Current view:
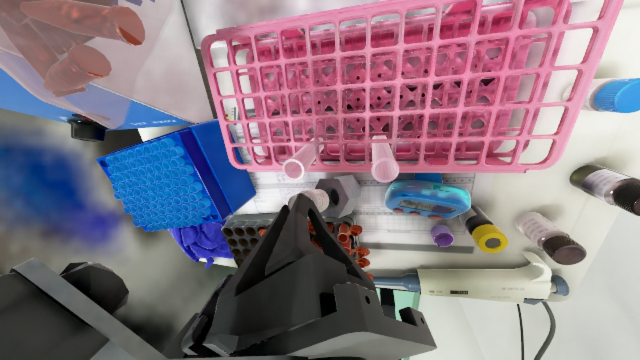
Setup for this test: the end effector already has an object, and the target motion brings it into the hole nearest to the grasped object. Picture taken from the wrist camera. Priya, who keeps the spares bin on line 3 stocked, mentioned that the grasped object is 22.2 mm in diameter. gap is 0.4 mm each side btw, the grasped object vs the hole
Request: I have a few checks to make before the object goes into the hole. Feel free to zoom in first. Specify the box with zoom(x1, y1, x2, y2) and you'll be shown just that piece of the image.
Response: zoom(280, 150, 380, 250)
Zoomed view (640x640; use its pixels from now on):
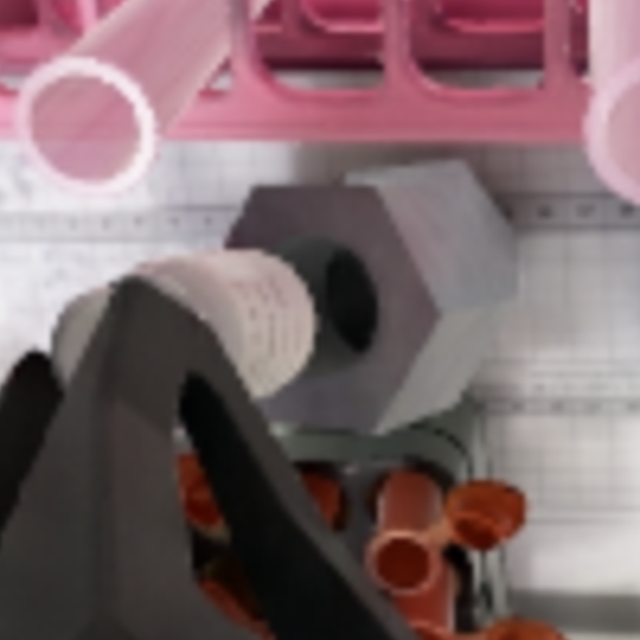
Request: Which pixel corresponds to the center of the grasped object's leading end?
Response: (253, 320)
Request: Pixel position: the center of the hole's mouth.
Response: (312, 306)
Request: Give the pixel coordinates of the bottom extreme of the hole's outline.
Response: (326, 378)
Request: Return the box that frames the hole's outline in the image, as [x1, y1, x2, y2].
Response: [251, 234, 378, 379]
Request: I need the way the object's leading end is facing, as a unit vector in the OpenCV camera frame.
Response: [0.45, 0.00, 0.89]
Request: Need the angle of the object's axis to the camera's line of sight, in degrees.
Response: 27 deg
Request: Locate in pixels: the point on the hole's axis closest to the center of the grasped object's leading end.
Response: (273, 313)
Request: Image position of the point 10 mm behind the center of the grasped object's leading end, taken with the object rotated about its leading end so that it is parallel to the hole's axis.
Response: (217, 327)
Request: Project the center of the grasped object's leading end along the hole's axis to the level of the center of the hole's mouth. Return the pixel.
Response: (293, 313)
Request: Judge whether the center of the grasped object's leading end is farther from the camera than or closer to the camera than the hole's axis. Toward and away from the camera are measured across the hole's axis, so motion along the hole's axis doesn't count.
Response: Farther
